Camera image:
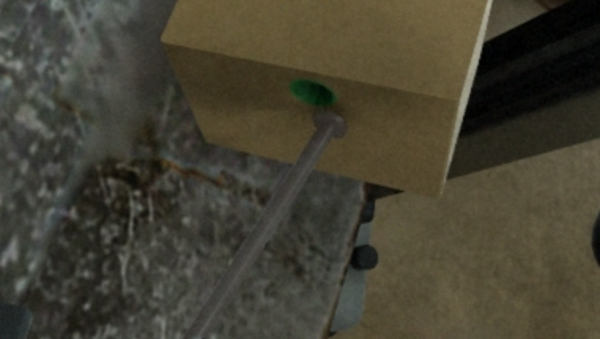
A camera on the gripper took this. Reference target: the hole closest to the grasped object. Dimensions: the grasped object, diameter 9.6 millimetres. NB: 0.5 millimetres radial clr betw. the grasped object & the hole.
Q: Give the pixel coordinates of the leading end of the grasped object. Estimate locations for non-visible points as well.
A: (333, 118)
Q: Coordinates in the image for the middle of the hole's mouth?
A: (312, 93)
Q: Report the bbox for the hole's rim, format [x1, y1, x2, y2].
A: [292, 81, 333, 104]
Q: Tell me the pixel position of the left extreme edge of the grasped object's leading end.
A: (316, 109)
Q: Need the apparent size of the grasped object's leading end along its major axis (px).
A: 37 px
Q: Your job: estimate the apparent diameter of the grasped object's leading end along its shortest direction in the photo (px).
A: 18 px
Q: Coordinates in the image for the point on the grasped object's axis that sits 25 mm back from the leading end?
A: (283, 197)
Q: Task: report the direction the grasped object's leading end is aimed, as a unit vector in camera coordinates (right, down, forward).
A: [0.53, -0.79, 0.31]
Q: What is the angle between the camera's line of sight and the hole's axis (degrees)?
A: 61.3°
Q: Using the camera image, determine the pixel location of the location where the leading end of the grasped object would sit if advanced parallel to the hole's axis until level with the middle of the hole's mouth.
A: (336, 110)
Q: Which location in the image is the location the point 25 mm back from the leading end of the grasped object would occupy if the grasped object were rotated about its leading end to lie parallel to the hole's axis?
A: (303, 206)
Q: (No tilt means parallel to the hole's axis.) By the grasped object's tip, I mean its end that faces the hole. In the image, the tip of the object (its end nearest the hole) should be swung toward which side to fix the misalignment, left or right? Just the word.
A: left
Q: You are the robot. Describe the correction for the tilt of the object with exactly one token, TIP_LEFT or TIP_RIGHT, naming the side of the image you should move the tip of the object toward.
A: TIP_LEFT
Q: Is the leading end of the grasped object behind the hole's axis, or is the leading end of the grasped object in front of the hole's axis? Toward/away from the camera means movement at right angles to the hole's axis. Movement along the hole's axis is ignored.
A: behind
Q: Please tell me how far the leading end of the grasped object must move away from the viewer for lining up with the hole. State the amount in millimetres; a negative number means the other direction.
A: -5
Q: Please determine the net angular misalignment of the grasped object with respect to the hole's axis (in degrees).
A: 11.9°
